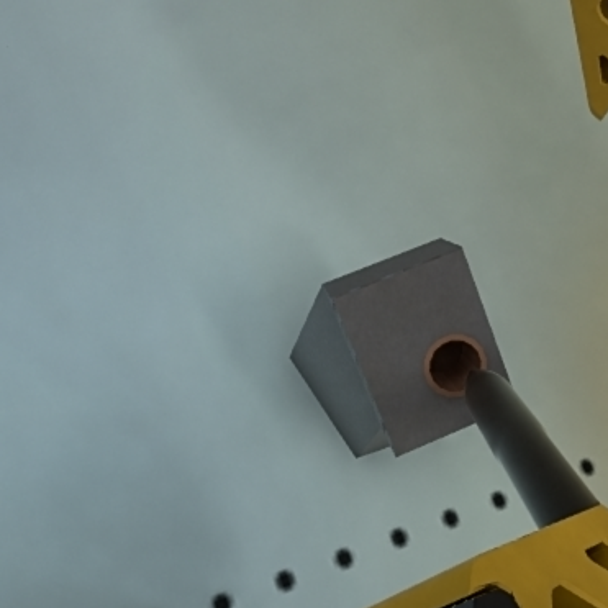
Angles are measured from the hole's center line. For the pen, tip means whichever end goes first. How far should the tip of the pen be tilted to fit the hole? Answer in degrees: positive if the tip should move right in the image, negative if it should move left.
-3°
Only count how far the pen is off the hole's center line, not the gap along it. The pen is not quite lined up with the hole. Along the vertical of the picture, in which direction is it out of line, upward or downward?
Downward
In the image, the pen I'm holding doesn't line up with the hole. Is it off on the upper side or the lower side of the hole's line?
lower
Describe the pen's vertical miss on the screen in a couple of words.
Too far down
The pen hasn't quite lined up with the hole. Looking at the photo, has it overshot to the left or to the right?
It has overshot to the right.
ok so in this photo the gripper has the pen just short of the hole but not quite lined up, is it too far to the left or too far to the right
too far to the right
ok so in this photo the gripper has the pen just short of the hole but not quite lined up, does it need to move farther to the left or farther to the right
farther to the left
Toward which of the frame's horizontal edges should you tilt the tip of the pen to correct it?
Toward the bottom edge
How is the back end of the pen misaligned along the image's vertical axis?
Tilted down
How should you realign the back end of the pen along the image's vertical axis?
Tilt it up
